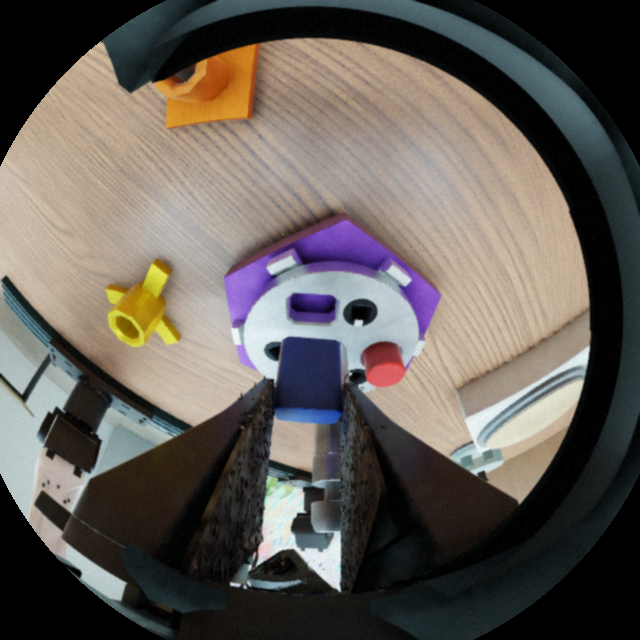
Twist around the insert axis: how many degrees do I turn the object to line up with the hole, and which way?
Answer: 2.5°, counterclockwise

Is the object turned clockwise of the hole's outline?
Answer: Yes.

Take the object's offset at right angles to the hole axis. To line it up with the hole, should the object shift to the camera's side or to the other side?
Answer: the other side

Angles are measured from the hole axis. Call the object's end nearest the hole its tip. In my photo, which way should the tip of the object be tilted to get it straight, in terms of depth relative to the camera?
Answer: Away from the camera
